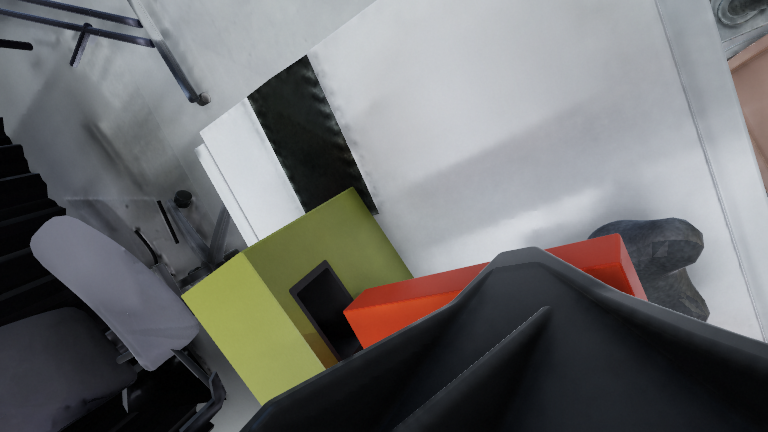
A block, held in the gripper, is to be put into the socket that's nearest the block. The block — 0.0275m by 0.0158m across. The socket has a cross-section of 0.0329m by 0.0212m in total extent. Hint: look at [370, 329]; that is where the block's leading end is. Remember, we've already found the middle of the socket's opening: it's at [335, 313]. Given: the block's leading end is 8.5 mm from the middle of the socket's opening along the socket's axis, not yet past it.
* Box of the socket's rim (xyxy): [296, 266, 370, 364]

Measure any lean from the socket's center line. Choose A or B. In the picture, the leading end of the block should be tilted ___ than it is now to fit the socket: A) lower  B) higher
A

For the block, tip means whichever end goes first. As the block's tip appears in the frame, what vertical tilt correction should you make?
Tip tilted down

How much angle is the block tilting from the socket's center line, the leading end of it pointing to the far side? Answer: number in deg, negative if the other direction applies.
4

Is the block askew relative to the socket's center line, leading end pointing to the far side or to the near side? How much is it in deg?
Far side, 4°

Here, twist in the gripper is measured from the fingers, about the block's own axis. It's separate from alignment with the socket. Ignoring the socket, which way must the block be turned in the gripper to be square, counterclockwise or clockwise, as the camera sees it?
It must be turned counterclockwise in the gripper.
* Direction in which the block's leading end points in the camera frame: [-0.73, 0.29, 0.62]
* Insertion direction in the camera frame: [-0.73, 0.43, 0.54]
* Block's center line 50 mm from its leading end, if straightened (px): [480, 289]
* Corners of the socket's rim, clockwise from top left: [296, 294], [327, 266], [370, 329], [345, 364]
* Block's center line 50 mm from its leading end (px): [484, 315]
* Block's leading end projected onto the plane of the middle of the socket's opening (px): [355, 334]

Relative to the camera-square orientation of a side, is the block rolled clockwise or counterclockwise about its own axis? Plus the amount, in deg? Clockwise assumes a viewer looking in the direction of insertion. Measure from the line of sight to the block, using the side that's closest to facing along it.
Counterclockwise, 33°

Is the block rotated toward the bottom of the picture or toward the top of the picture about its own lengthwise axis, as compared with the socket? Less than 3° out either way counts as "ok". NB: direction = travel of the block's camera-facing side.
ok

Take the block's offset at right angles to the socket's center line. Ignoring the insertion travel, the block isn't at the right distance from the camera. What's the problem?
It's too far from the camera.
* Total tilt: 10°
